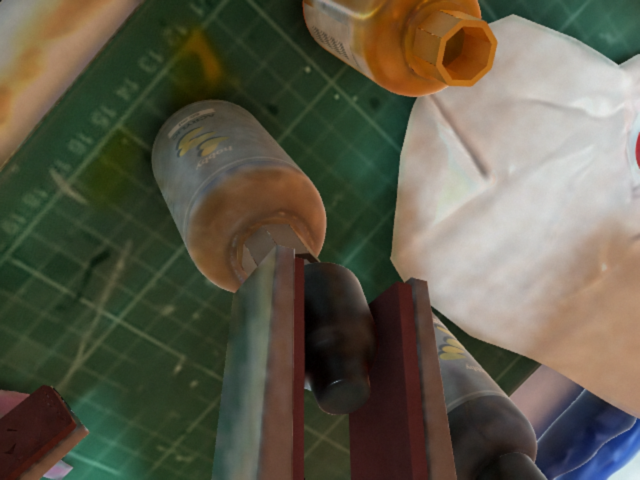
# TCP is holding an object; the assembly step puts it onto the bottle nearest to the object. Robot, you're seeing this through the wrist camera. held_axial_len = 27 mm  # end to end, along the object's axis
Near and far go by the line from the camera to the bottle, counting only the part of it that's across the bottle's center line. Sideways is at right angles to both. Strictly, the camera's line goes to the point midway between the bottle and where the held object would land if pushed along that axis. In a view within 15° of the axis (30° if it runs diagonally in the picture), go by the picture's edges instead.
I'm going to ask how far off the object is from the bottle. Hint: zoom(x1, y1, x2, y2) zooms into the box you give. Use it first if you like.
zoom(230, 220, 490, 480)
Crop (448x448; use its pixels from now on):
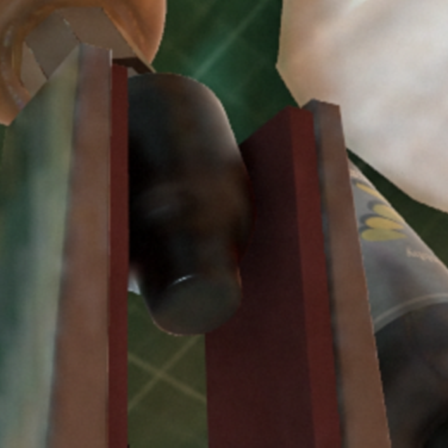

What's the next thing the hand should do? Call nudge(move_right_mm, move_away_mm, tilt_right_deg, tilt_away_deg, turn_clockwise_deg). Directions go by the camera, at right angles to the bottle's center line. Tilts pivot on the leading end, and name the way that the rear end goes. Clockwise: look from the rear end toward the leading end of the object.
nudge(-2.0, -2.5, 12, -3, 0)
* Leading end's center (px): [146, 135]
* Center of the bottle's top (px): [109, 109]
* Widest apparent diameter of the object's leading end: 164 px
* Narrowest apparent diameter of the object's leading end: 121 px
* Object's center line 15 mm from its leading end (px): [172, 224]
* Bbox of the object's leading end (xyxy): [65, 70, 225, 195]
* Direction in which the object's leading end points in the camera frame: [-0.20, -0.58, 0.79]
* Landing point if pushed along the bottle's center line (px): [132, 114]
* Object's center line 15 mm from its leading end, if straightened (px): [193, 205]
